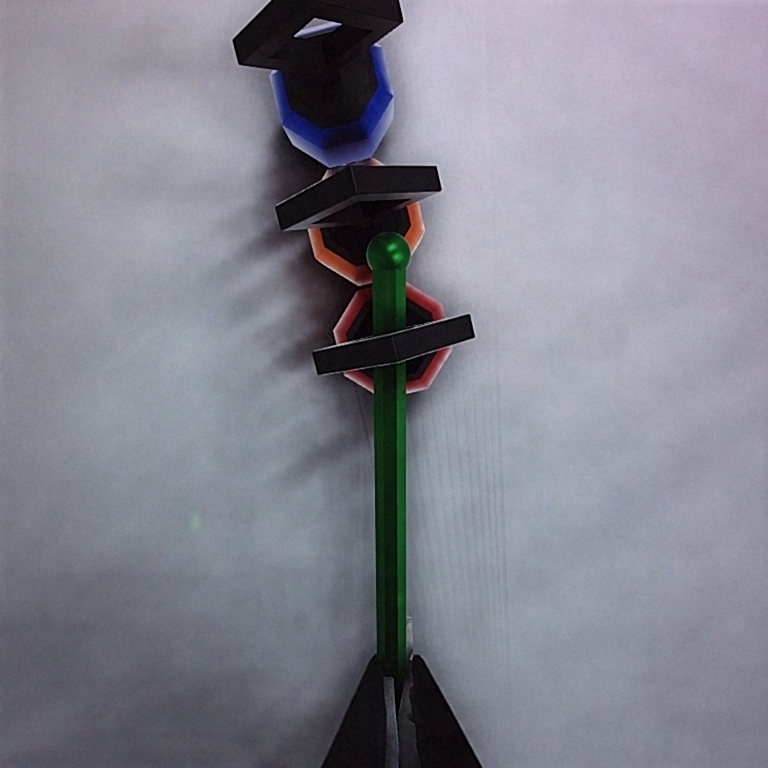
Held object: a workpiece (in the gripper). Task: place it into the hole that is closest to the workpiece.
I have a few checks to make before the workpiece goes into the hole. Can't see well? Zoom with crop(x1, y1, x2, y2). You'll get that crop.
crop(190, 140, 530, 480)
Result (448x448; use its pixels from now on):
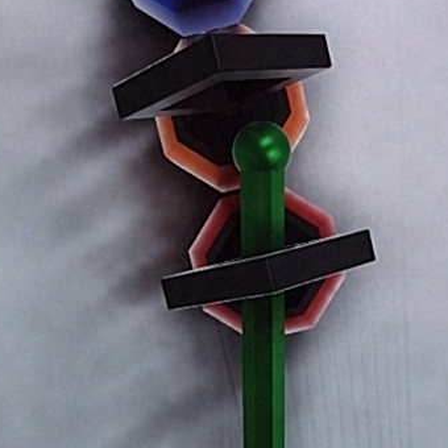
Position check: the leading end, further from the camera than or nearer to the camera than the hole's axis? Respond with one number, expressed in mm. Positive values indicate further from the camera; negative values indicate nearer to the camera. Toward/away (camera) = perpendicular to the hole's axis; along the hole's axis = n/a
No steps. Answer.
2.8
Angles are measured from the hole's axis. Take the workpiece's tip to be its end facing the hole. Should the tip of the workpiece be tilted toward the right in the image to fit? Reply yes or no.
no
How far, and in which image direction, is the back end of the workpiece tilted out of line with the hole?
13° to the left
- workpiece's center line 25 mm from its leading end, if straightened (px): (324, 385)
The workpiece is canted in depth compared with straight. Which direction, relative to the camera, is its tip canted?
Toward the camera
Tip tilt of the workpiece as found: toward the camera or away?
As found, the tip is tilted 5° toward the camera.
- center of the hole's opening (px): (225, 93)
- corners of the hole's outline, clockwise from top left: (159, 110), (222, 80), (292, 76), (228, 104)
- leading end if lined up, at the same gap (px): (232, 123)
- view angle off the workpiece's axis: 87°
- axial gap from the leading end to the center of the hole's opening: 2.6 mm
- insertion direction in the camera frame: [-0.24, -0.97, -0.10]
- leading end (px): (261, 120)
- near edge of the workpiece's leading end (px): (261, 119)
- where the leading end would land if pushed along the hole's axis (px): (254, 91)
